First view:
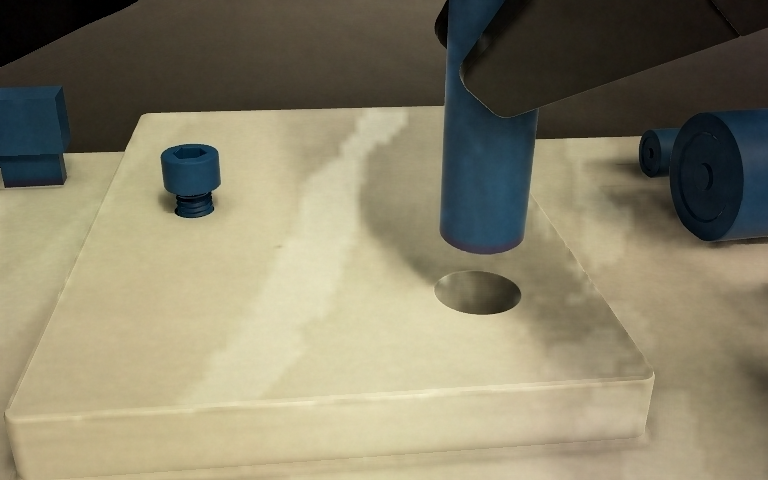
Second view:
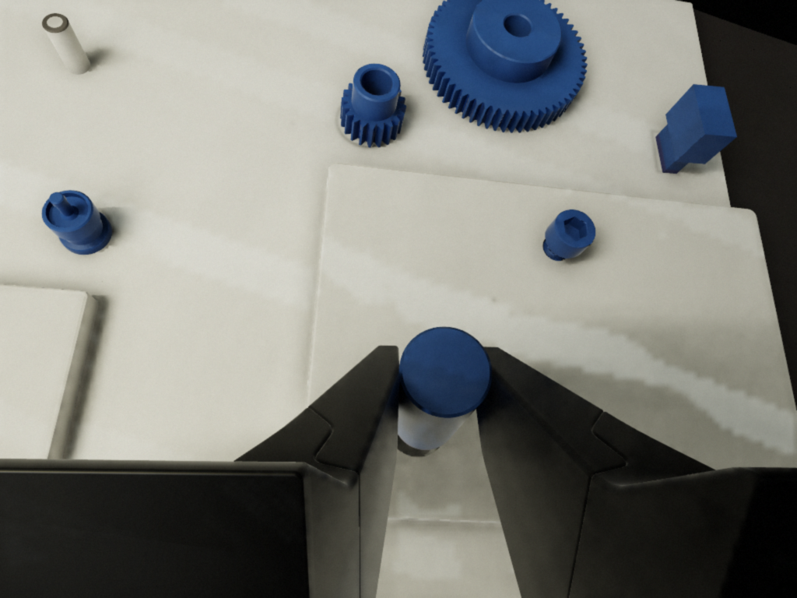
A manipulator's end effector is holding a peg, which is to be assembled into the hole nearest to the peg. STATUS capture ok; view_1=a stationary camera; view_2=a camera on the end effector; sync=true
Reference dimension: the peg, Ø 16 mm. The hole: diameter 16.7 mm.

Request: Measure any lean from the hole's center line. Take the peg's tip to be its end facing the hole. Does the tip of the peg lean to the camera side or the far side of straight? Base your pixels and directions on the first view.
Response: It leans to the far side, by 7°.
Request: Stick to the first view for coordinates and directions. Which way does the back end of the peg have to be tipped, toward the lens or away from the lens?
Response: Away from the lens
